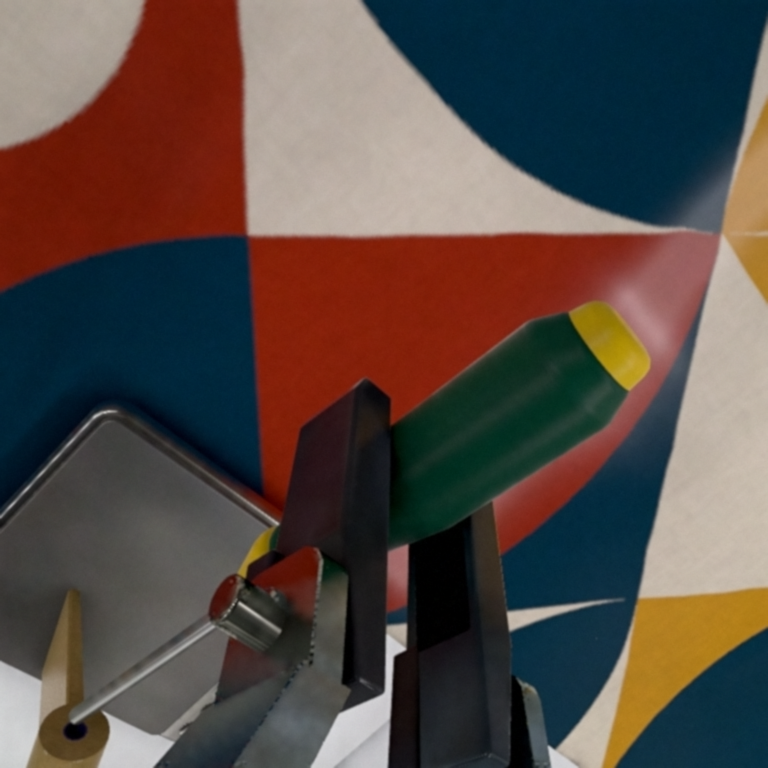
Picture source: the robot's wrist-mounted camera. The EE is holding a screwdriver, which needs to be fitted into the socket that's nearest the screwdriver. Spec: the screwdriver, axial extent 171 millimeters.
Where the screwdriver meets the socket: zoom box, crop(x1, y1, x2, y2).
crop(0, 608, 160, 768)
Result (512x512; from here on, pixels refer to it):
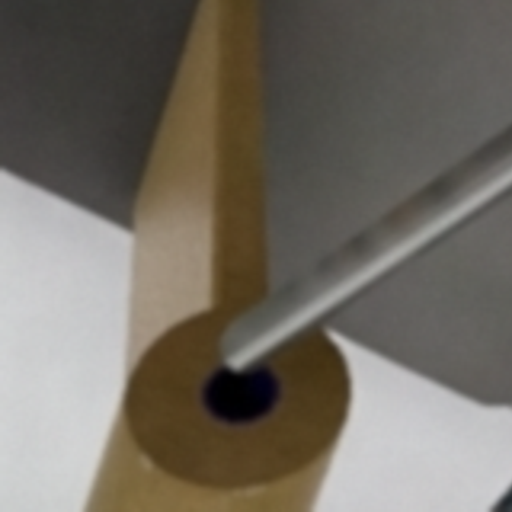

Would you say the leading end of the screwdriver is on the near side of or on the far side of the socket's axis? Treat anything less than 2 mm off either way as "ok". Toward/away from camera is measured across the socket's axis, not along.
ok

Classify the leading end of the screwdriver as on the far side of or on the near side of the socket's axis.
near side

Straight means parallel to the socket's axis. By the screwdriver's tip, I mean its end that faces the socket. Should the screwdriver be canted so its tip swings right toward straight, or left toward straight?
Right

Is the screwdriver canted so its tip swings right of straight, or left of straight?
Left

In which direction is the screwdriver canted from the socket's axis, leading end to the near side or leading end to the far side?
far side

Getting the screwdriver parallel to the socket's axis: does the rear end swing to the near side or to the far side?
far side

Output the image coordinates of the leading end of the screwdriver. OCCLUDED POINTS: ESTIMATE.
(240, 349)

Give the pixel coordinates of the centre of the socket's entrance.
(241, 392)

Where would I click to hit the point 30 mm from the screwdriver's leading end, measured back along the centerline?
(441, 208)

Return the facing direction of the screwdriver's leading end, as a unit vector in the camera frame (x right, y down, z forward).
[-0.72, 0.57, 0.40]

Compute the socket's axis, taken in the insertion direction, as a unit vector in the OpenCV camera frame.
[-0.39, 0.87, 0.29]

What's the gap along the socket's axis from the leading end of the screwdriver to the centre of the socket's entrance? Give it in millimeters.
6 mm

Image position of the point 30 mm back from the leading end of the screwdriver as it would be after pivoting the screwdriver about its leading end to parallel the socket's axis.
(336, 77)

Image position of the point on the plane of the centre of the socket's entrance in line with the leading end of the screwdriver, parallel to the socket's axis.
(222, 400)

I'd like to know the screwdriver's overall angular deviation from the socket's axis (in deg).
26.2°
